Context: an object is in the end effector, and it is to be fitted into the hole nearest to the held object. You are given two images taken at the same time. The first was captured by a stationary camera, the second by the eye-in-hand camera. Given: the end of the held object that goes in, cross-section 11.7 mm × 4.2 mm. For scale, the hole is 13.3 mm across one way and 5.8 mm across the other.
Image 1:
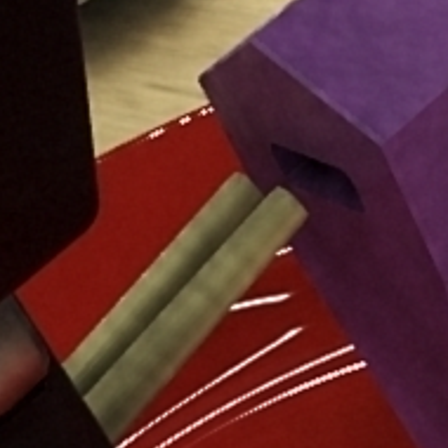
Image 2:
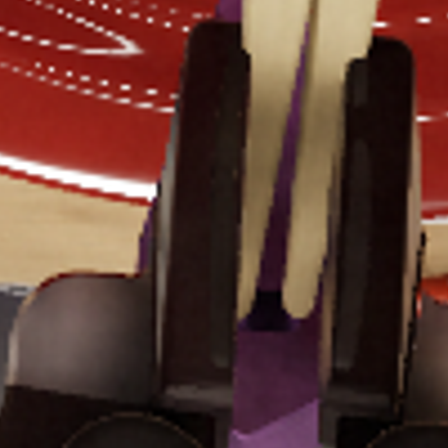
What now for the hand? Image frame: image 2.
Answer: Tilt the object's tail end 10 degrees to the near side, pivoting on its leading end. Twist it 6 degrees clockwise, as seen from its tail end. Shift the object 2.2 mm left. Then slide it straight in.
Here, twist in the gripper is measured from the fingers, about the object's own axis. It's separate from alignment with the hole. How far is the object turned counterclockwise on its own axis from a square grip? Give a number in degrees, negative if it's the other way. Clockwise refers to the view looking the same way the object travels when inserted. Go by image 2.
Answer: 7
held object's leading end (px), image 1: (271, 193)
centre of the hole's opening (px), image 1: (316, 177)
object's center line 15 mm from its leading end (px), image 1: (171, 307)
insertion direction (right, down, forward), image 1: [0.69, -0.60, 0.41]
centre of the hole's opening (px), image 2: (248, 309)
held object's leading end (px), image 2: (267, 304)
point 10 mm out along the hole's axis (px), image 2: (251, 284)
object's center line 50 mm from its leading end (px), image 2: (303, 51)
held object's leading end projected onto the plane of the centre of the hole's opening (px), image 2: (265, 314)
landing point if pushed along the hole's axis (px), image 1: (301, 168)
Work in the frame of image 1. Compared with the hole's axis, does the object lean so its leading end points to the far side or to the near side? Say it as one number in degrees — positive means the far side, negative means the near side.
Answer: -6
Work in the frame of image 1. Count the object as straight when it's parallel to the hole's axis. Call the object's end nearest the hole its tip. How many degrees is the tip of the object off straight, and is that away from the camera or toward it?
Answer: 6°, toward the camera
